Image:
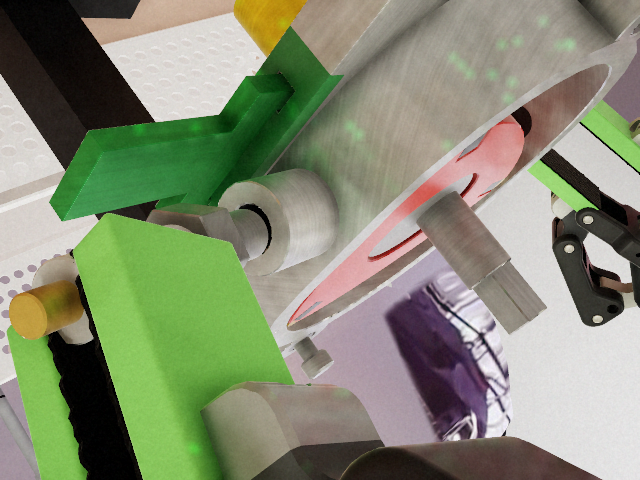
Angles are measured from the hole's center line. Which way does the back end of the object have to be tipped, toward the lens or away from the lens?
Away from the lens
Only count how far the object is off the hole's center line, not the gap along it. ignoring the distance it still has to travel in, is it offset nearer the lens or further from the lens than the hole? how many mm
nearer the lens, 4 mm
